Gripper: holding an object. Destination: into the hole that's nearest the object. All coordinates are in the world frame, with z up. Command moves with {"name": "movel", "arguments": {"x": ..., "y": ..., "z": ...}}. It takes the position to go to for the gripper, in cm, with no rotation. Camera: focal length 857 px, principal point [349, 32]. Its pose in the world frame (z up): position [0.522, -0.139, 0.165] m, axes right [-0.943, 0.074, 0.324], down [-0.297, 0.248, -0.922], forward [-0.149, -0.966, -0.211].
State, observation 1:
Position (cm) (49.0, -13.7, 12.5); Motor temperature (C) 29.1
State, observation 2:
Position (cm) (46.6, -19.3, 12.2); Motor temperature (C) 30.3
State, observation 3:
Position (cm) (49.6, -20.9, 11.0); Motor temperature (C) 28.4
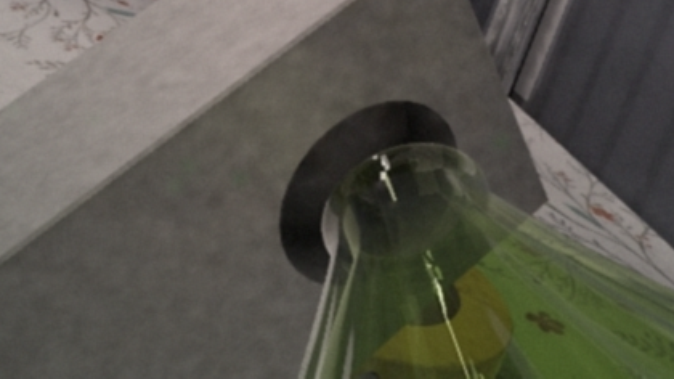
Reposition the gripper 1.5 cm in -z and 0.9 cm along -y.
{"name": "movel", "arguments": {"x": 49.6, "y": -21.8, "z": 9.5}}
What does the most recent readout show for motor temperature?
28.4 C
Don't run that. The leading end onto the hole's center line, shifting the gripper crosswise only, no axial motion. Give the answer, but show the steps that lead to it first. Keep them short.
Now at (49.6, -20.9, 11.0)
Move by (-0.4, -0.2, -0.5)
x: 49.6 - 0.4 = 49.2
y: -20.9 - 0.2 = -21.1
z: 11.0 - 0.5 = 10.5
So: {"name": "movel", "arguments": {"x": 49.2, "y": -21.1, "z": 10.5}}
